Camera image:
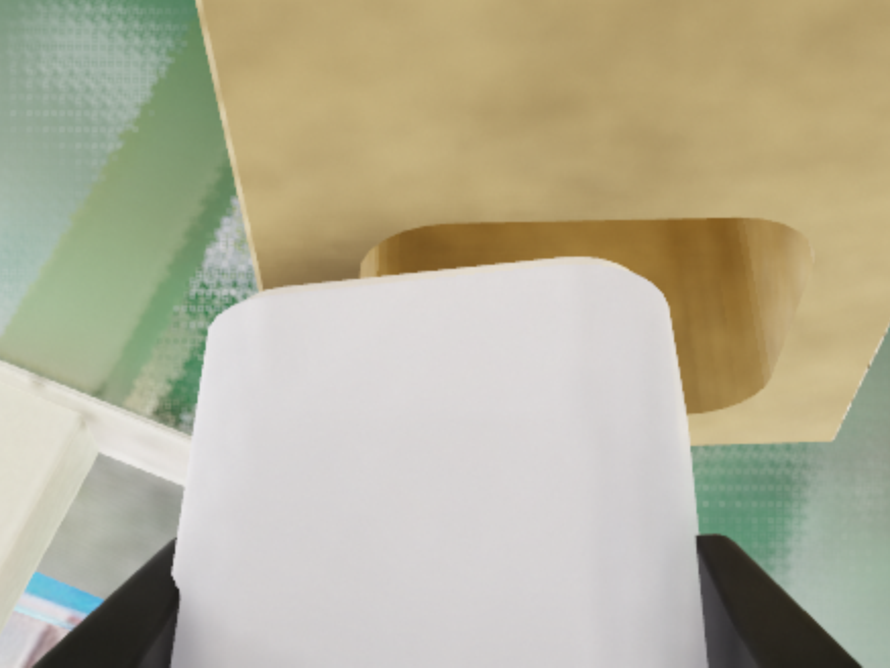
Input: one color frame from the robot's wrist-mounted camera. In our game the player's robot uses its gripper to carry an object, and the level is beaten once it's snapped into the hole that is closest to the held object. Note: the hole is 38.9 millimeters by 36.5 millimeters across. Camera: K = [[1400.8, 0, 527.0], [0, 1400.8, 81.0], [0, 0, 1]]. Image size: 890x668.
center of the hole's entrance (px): (580, 330)
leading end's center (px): (461, 369)
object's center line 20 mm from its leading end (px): (457, 598)
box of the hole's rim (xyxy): [359, 217, 814, 421]
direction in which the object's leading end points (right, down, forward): [-0.02, -0.76, 0.65]
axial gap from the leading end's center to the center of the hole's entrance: 5.0 mm
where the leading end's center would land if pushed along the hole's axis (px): (460, 318)
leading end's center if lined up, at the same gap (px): (584, 380)
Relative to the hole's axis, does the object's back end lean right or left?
left
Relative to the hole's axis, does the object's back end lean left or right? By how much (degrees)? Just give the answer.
left, 2 deg
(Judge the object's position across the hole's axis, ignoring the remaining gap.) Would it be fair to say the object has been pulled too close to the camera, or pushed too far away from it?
pulled
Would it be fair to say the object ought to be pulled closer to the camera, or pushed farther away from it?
pushed
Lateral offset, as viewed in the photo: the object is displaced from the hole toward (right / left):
Left
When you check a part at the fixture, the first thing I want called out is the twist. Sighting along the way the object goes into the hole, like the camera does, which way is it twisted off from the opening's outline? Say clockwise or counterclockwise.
counterclockwise
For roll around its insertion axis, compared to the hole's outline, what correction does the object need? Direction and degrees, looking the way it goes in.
Clockwise 11°
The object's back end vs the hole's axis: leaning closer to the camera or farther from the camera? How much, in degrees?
closer, 2 deg
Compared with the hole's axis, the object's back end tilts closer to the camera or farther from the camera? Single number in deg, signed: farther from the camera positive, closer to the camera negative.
-2
